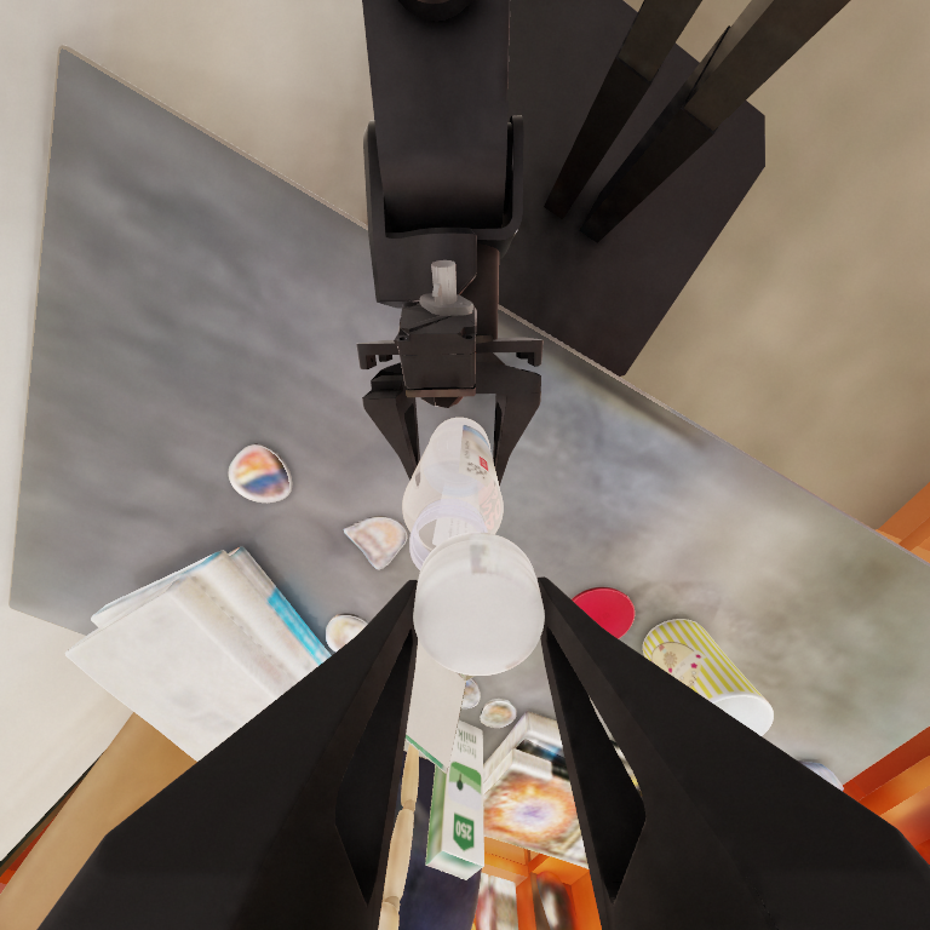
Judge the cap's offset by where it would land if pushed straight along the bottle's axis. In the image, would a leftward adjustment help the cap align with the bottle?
Yes
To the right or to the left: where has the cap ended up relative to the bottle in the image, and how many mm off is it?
To the right, 11.9 mm
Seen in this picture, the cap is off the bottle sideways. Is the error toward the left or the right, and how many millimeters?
Toward the right, 11.9 mm
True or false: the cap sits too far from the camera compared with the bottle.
False
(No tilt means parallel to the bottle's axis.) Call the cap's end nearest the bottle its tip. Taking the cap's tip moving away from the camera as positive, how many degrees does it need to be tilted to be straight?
-5°
